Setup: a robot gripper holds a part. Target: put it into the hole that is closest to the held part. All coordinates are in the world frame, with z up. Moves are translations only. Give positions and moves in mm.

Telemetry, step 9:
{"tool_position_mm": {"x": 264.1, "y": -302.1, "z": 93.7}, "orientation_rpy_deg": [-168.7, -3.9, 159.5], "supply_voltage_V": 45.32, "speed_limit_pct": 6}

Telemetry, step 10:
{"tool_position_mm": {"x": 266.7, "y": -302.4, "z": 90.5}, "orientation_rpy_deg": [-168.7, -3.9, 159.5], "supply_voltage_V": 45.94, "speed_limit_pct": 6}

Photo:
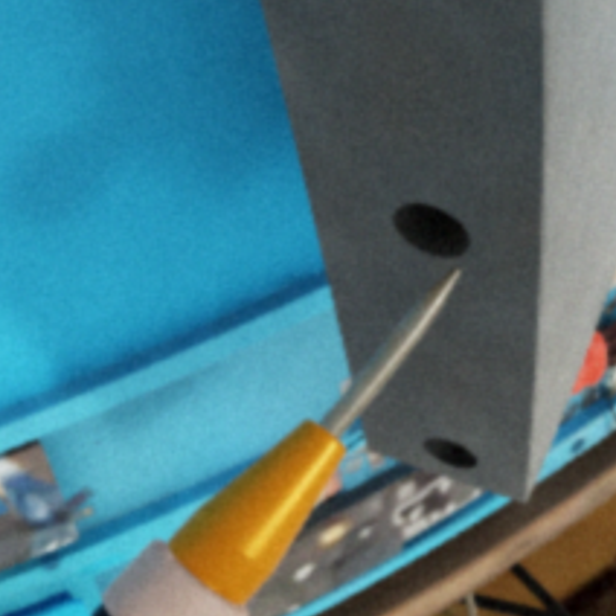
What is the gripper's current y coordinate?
-302.4

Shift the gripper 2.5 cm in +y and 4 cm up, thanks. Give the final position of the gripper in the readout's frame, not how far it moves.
{"x": 266.7, "y": -277.4, "z": 130.5}

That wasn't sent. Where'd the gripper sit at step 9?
{"x": 264.1, "y": -302.1, "z": 93.7}
